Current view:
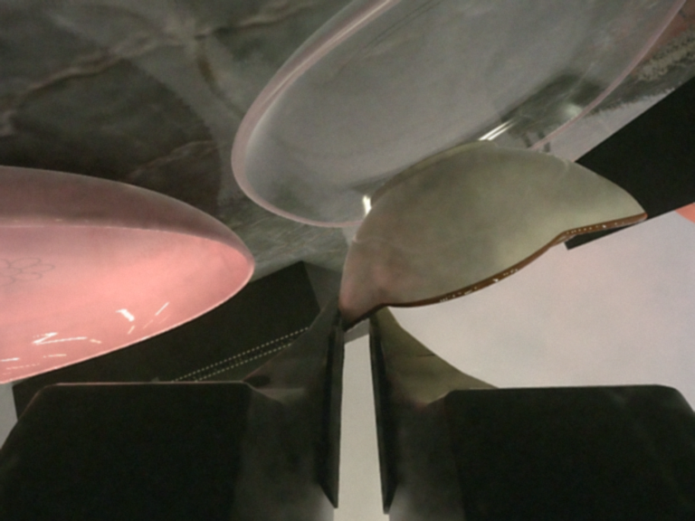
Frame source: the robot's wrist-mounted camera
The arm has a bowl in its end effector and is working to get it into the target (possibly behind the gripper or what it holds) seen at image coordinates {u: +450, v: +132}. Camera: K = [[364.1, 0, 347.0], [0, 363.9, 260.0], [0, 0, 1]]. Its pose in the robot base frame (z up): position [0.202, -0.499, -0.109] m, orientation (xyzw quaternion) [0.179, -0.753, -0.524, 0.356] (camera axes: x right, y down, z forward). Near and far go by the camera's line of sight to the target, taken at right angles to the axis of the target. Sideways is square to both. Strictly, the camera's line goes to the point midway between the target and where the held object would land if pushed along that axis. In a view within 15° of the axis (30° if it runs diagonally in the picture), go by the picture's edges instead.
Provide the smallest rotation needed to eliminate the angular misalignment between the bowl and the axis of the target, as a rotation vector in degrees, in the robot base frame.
[2, 3, 0]
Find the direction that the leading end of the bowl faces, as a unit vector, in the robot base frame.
[0.06, -0.03, -1.00]
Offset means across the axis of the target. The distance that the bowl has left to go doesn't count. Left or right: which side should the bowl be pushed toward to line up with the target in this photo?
right
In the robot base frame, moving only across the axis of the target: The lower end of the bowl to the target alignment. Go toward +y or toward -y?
-y
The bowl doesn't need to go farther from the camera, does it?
No, it doesn't.
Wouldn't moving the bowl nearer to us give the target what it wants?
Yes
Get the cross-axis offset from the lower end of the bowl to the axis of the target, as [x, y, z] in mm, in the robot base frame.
[0.0, -13.9, 0.0]
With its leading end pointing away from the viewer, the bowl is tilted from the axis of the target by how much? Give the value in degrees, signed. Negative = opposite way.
-4
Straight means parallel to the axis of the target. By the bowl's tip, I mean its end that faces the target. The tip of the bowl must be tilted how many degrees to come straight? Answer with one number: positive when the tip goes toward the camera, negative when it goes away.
-4°
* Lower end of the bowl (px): (430, 176)
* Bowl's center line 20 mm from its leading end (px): (451, 224)
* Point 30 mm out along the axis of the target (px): (485, 206)
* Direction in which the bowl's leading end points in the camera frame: [-0.37, -0.92, 0.13]
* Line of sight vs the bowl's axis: 76 deg
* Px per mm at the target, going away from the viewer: 1.1
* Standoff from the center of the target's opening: 10 mm
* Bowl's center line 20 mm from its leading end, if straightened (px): (451, 224)
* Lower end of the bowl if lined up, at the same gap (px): (461, 155)
